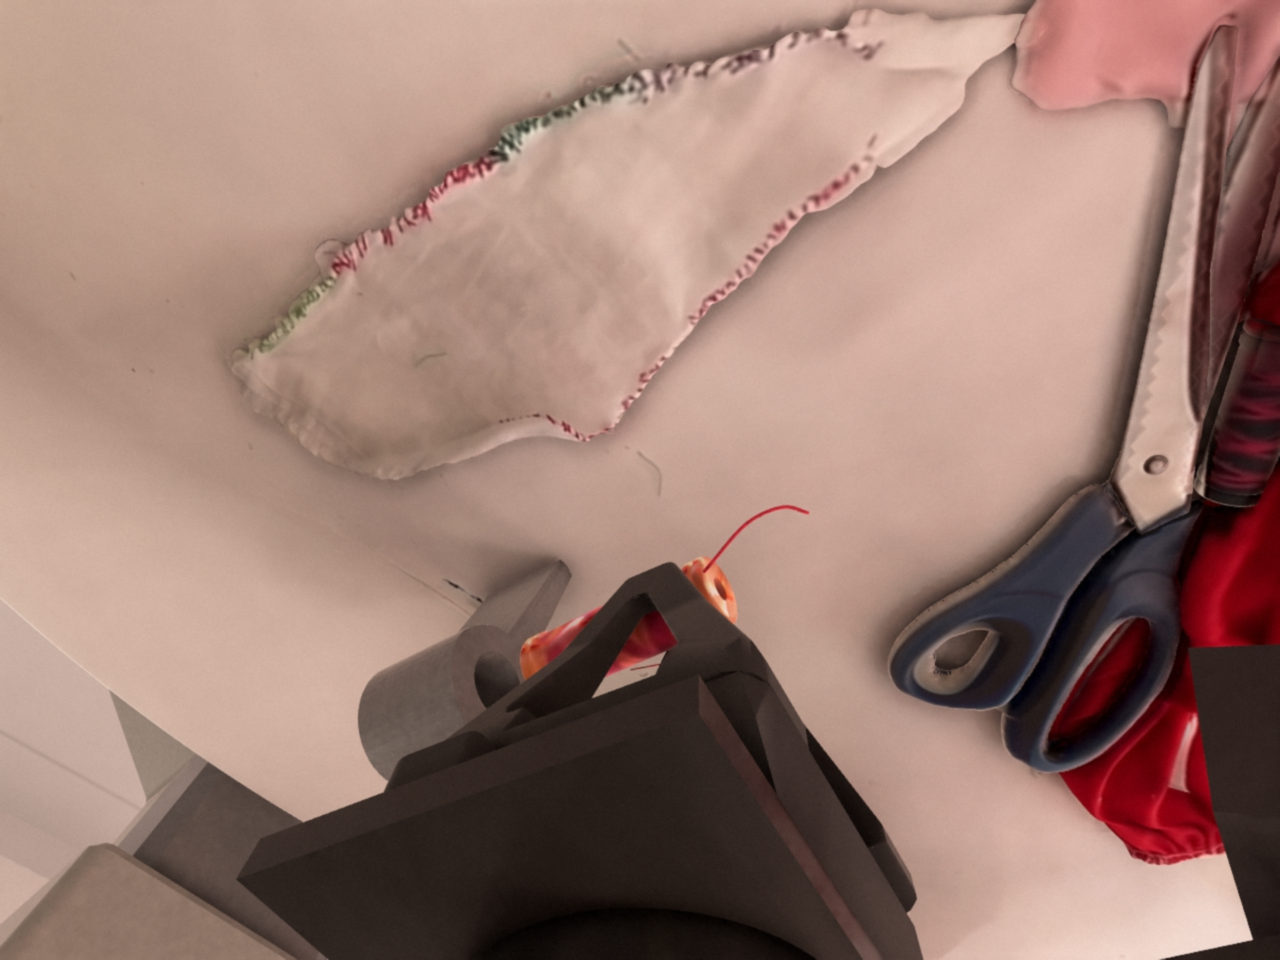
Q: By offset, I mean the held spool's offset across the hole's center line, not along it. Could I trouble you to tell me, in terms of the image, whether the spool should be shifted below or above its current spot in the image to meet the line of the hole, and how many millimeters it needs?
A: Above, 0.8 mm
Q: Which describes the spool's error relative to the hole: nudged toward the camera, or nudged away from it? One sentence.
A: It's nudged toward the camera.
